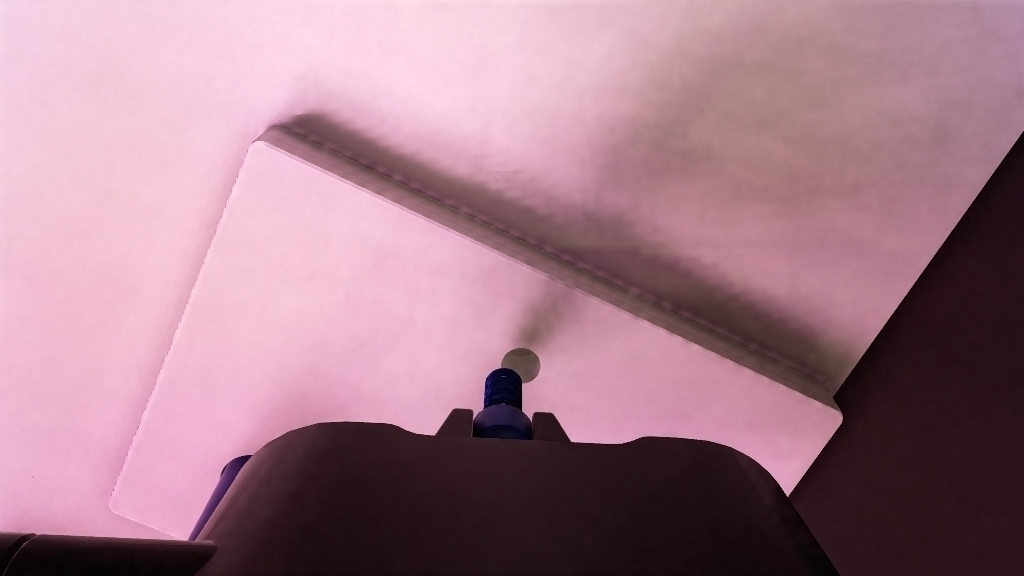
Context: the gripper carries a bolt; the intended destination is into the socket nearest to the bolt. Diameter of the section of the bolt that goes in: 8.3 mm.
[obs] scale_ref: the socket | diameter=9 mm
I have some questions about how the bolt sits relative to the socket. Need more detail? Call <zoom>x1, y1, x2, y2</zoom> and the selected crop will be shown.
<zoom>420, 310, 590, 480</zoom>
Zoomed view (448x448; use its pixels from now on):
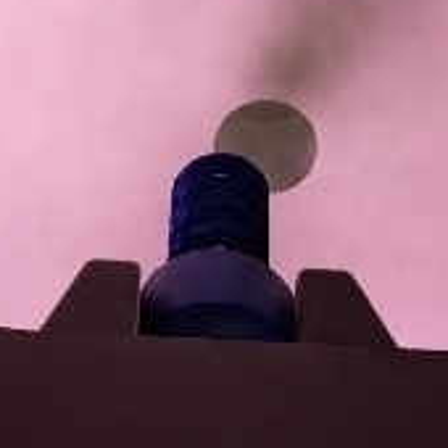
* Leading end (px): (220, 192)
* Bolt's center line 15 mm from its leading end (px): (215, 282)
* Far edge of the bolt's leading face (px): (220, 236)
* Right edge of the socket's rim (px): (317, 148)
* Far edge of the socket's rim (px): (265, 193)
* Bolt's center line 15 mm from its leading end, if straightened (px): (217, 282)
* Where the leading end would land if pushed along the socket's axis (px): (221, 146)
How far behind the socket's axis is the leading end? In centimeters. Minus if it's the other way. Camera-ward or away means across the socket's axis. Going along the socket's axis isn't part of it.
-0.01
